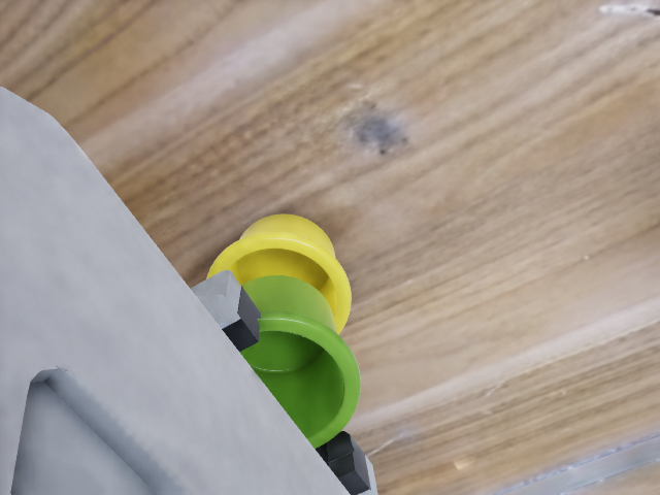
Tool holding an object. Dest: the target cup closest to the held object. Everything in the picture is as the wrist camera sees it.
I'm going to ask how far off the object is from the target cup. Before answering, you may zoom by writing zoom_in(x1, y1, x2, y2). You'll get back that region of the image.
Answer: zoom_in(160, 160, 440, 440)
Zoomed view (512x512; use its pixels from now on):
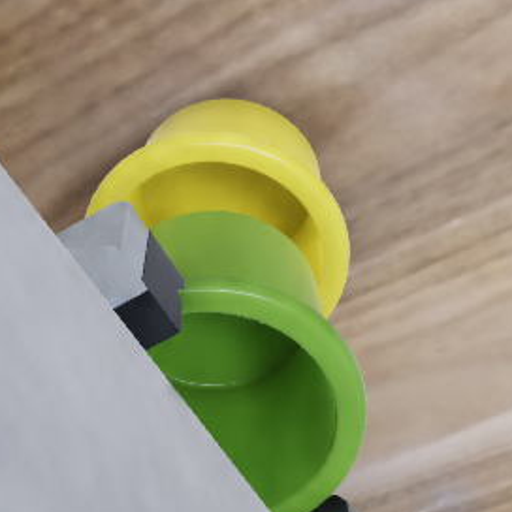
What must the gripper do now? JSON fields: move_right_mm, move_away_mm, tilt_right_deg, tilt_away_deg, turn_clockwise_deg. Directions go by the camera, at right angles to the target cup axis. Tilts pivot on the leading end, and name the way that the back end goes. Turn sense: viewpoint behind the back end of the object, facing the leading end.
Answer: {"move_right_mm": -1.5, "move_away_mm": 1.5, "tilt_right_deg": -3, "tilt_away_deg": 2, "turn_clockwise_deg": 0}
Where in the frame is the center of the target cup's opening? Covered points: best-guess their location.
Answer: (214, 260)
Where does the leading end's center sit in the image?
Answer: (214, 301)
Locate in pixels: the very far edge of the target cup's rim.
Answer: (198, 348)
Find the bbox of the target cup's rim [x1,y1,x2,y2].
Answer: [106, 162, 323, 349]
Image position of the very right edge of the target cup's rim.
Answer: (321, 279)
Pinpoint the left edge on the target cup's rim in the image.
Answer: (105, 240)
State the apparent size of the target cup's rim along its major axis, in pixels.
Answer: 218
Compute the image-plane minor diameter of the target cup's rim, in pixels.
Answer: 185
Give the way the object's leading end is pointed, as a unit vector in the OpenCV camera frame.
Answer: [-0.05, -0.41, 0.91]
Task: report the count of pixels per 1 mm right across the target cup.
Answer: 4.9
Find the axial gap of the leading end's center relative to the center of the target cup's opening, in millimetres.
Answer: 17.0
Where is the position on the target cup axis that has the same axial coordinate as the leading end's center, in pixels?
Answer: (205, 306)
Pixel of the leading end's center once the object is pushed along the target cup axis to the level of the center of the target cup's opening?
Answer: (222, 255)
